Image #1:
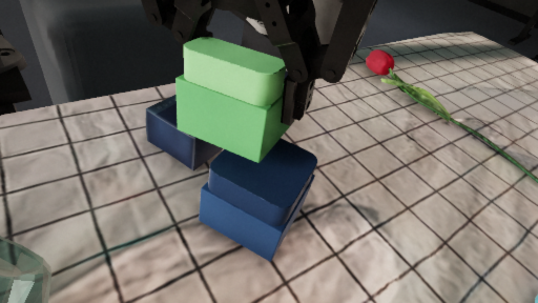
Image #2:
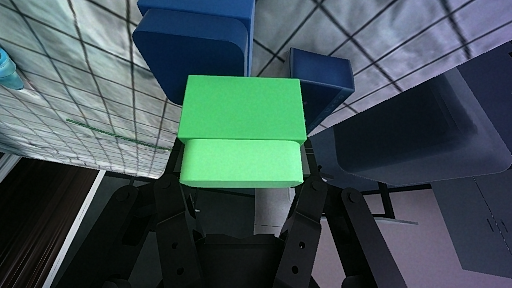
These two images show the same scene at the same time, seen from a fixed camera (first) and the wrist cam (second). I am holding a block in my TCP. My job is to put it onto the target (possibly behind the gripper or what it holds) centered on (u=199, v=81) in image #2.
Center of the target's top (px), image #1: (266, 162)
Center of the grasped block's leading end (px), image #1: (239, 125)
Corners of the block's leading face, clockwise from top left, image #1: (176, 129), (225, 96), (294, 121), (258, 163)
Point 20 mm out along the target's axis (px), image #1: (272, 140)
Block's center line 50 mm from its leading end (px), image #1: (246, 58)
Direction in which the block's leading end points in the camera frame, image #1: [-0.14, 0.79, 0.59]
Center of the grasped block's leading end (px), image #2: (245, 107)
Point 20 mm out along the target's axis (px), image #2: (191, 105)
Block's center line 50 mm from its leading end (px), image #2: (243, 176)
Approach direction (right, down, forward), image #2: [0.08, -0.90, 0.43]
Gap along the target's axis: 0.64 cm
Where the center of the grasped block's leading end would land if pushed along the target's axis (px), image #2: (246, 101)
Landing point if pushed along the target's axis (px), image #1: (238, 131)
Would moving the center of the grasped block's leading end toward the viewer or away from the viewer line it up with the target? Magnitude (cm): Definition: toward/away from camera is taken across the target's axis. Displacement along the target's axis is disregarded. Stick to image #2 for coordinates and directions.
Toward, 0.69 cm
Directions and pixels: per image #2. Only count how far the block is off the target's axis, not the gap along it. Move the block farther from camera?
No
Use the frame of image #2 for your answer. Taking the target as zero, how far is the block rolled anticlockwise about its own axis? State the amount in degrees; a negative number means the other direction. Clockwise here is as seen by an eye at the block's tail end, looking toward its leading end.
1
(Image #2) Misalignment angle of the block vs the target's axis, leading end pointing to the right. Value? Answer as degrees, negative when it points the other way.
-6
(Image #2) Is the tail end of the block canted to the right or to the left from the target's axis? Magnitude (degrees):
Right, 6 degrees
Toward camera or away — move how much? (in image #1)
25.3 mm toward the camera.
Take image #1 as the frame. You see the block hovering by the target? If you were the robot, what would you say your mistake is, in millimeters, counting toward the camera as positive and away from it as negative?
-25.3 mm
